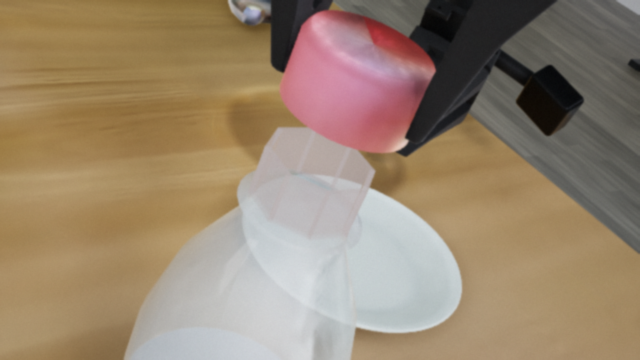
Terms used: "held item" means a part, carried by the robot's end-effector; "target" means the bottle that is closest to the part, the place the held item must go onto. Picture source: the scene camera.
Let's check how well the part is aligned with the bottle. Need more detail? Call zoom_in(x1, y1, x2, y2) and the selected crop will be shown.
zoom_in(240, 0, 520, 280)
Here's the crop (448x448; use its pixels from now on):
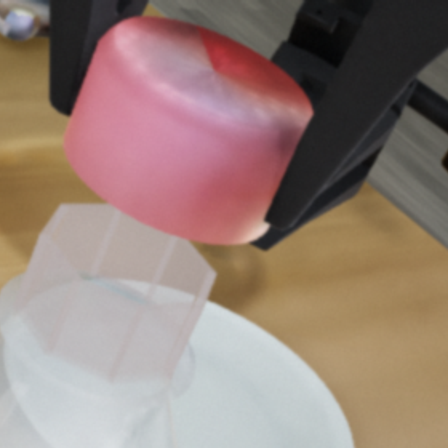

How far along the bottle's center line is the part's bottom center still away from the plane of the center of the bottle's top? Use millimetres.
12 mm

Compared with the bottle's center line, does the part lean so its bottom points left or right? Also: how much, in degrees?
Left, 1°

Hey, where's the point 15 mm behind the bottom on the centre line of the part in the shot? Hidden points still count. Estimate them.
(209, 84)

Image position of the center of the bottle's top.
(129, 253)

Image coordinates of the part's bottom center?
(168, 175)

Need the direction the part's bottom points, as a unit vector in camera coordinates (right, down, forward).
[-0.35, 0.78, 0.52]

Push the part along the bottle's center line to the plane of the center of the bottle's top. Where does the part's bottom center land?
(140, 241)

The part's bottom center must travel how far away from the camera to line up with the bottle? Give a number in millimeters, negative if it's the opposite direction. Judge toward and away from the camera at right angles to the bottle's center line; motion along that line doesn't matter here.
-5

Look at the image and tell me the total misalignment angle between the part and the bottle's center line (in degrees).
1°
